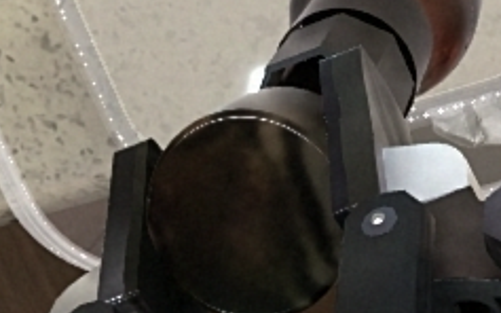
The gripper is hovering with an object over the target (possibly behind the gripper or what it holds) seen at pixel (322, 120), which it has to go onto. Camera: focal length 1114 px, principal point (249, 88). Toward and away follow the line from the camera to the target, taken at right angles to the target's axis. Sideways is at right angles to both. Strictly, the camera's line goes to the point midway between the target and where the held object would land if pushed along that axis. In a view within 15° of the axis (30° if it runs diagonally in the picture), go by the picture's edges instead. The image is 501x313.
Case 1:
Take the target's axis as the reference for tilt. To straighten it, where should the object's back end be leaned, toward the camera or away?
It should be leaned away from the camera.

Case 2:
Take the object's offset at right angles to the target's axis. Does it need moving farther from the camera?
No.

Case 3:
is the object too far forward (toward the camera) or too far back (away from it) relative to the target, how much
too far back, 6 mm

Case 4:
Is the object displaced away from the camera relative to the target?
Yes
